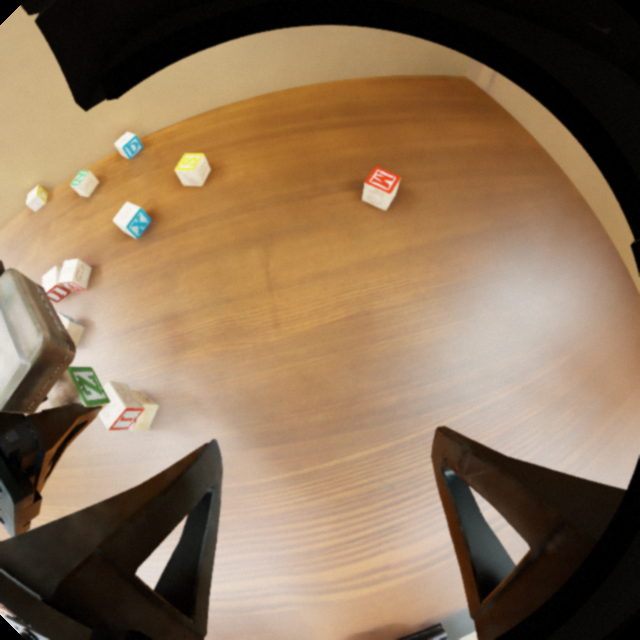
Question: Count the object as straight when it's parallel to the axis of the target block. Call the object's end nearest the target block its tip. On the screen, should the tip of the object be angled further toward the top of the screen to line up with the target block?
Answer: No
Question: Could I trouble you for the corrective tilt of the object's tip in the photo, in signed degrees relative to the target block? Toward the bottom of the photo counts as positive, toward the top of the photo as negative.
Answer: +7°
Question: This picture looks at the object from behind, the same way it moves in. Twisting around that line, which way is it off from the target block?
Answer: Clockwise.
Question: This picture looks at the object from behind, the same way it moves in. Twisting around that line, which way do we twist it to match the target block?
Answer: Counterclockwise.
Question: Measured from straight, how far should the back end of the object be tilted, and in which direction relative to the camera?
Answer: 6°, away from the camera
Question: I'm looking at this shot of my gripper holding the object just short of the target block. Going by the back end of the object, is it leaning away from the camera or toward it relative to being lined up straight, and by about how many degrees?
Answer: Toward the camera, 6°
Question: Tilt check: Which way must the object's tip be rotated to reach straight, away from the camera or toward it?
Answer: The tip must be rotated 6° toward the camera.
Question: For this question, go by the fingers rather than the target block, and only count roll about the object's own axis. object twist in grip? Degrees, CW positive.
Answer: +9°
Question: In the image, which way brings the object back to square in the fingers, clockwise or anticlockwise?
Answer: anticlockwise
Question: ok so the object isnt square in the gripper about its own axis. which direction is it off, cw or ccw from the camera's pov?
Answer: cw
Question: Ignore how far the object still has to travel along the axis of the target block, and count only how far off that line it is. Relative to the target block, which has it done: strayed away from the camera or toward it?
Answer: toward
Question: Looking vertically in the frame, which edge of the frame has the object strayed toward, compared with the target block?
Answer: The top edge
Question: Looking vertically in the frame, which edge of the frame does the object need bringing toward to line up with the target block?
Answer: The bottom edge
